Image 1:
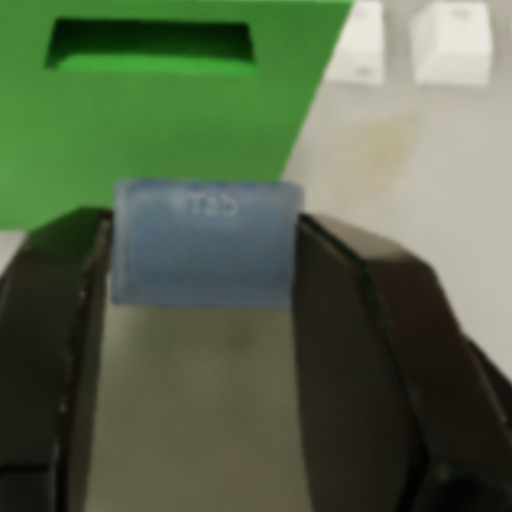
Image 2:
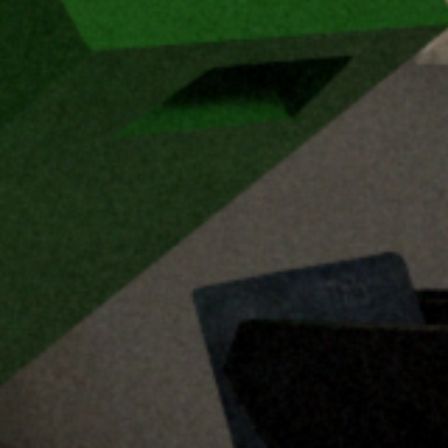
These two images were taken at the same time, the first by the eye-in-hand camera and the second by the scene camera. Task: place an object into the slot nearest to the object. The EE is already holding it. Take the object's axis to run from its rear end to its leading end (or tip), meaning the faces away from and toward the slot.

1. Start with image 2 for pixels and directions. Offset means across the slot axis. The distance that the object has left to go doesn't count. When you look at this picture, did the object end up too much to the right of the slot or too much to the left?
left

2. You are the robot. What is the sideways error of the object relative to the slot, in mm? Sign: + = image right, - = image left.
-3 mm

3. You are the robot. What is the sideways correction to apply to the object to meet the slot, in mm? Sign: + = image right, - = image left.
+3 mm

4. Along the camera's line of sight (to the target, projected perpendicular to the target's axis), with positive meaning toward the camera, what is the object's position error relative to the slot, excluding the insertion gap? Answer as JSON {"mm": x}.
{"mm": -12}

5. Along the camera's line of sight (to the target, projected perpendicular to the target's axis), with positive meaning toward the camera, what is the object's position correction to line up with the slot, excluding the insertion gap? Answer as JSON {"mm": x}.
{"mm": 12}

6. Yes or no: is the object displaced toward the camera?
No

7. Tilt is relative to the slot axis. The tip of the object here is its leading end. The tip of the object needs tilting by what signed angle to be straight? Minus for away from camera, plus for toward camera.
-10°

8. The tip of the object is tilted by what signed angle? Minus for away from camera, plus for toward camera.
+10°

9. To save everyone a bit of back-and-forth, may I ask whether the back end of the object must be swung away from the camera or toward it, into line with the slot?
Toward

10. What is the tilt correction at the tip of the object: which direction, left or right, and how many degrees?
Left, 15°
